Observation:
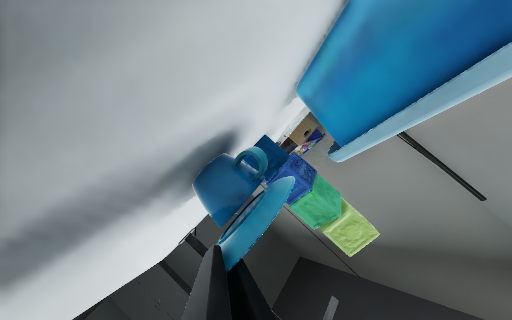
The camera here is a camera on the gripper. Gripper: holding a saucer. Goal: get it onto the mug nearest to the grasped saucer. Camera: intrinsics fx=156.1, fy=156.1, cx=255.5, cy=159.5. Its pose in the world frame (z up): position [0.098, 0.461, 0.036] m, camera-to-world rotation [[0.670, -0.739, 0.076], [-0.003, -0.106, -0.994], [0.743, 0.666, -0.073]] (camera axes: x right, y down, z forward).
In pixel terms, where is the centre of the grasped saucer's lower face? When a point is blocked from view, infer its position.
x=242, y=213
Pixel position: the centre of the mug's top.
x=243, y=201
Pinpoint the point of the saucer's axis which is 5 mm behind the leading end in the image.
x=247, y=218
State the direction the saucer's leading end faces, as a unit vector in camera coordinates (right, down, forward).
[-0.73, -0.68, 0.08]
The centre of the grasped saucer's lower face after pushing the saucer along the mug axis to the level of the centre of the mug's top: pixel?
x=237, y=209
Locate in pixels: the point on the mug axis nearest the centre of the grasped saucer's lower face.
x=247, y=205
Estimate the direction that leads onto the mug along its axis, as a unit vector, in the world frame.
[0.00, 0.00, -1.00]
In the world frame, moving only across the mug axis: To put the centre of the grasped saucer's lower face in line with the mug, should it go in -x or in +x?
+x
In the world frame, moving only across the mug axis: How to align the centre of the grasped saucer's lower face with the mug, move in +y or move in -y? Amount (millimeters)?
Unclear from this view: somewhere between 19 mm -y and 3 mm +y. A closer look or another angle would help.
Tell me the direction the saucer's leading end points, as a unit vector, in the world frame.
[0.02, 0.00, -1.00]
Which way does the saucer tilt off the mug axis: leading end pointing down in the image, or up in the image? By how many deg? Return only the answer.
up, 1°
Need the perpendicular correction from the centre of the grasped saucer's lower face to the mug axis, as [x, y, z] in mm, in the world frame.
[5.3, -14.2, 0.0]
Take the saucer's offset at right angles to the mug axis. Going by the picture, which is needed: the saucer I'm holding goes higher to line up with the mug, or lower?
higher
